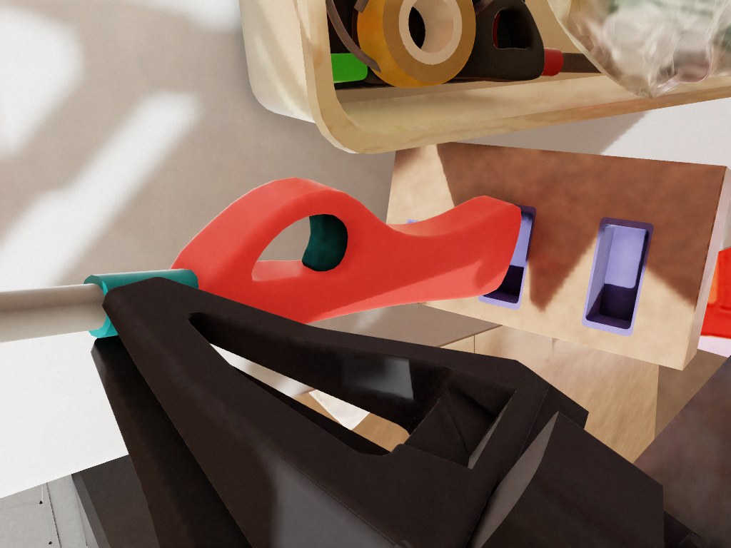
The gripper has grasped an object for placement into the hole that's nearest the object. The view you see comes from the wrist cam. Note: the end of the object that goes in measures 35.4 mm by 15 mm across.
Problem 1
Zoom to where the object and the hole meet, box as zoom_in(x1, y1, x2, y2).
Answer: zoom_in(230, 90, 600, 460)
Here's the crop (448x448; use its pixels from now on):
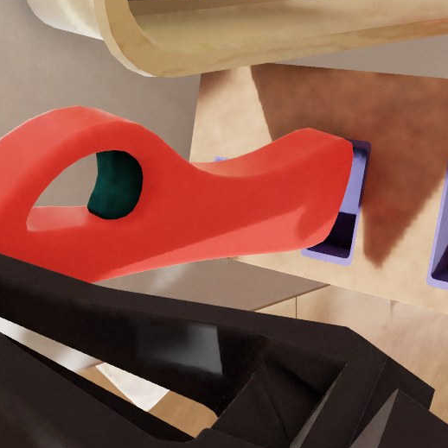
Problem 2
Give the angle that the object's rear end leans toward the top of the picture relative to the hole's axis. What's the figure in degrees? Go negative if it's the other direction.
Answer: -1
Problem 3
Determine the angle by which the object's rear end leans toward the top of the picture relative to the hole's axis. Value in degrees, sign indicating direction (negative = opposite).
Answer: -1
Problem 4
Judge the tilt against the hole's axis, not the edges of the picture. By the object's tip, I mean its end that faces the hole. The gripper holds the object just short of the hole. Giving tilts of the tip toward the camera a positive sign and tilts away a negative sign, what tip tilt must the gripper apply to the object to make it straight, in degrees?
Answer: -5°
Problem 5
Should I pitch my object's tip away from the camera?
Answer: Yes.
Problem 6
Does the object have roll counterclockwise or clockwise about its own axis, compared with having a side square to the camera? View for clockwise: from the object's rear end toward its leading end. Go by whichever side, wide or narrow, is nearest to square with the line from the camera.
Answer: Clockwise
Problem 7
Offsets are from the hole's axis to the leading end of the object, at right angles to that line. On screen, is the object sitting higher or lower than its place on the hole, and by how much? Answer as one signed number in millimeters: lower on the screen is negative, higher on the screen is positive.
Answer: +4.9 mm
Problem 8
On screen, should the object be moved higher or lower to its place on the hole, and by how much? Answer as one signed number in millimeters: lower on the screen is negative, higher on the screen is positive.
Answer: -4.9 mm
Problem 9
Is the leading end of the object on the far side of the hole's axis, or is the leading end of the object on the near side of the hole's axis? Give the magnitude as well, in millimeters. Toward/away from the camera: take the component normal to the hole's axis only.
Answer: Far side, 0.2 mm
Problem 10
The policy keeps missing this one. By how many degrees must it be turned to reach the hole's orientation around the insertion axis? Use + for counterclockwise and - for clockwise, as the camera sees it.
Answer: 8°
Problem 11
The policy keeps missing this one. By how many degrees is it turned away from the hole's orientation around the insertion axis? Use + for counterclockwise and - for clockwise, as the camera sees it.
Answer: -8°
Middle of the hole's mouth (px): (334, 200)
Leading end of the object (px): (326, 186)
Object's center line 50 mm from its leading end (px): (241, 192)
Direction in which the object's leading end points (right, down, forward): [0.63, -0.07, 0.77]
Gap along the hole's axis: 6.0 mm
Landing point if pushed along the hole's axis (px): (333, 185)
